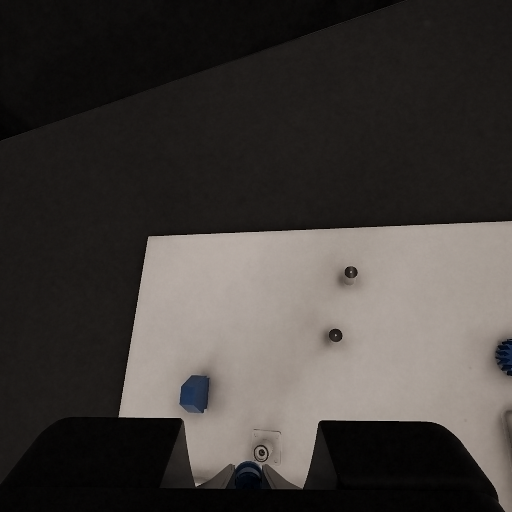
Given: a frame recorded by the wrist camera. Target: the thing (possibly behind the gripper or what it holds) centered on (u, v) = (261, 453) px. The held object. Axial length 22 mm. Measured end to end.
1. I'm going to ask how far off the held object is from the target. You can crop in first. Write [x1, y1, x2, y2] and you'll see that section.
[200, 412, 300, 512]
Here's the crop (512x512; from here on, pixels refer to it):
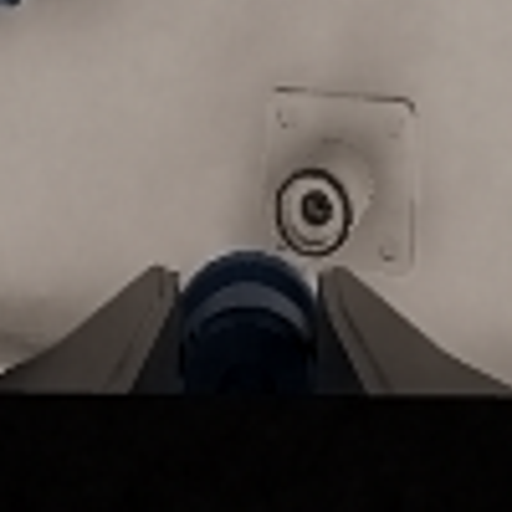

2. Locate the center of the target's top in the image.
(312, 213)

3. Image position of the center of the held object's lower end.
(247, 342)

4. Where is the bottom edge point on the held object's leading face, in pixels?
(247, 439)

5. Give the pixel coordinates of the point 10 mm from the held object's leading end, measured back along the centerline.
(246, 380)

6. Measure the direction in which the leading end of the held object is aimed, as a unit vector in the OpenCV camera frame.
[-0.01, 0.34, 0.94]

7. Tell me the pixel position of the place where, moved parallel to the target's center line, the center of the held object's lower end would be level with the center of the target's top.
(312, 253)

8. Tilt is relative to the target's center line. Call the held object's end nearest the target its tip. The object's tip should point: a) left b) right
b

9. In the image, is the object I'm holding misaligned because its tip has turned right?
No

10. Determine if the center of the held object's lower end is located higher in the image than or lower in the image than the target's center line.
Lower
